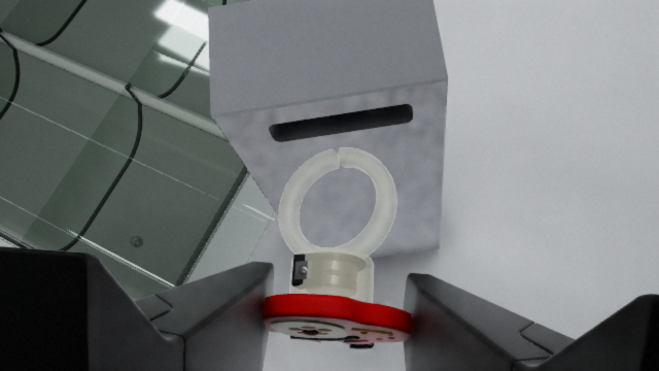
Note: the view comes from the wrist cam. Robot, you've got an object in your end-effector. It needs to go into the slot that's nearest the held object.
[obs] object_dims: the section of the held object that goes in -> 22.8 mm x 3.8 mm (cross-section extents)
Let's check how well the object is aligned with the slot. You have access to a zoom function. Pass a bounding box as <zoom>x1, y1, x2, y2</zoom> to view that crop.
<zoom>160, 31, 500, 371</zoom>
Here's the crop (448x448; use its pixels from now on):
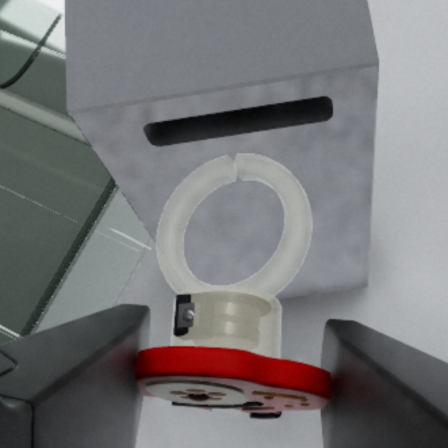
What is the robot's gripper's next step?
Swing the object's tail end 9° to the right, pivoting on its leading end. Twist it 17° clockwise, as seen from its tail end. Move the object 0.58 cm nearer to the camera. Then slide it straight in.
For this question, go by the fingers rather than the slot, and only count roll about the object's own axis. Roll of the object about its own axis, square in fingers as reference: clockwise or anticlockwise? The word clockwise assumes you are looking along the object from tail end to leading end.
Anticlockwise
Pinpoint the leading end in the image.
(236, 157)
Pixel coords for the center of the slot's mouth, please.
(238, 122)
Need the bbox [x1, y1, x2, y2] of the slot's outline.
[140, 94, 333, 147]
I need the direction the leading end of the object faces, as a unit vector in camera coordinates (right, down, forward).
[0.06, -0.91, 0.40]
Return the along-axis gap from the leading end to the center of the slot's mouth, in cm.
0.25 cm
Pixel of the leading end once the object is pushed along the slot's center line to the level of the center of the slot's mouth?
(234, 141)
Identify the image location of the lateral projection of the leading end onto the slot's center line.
(240, 138)
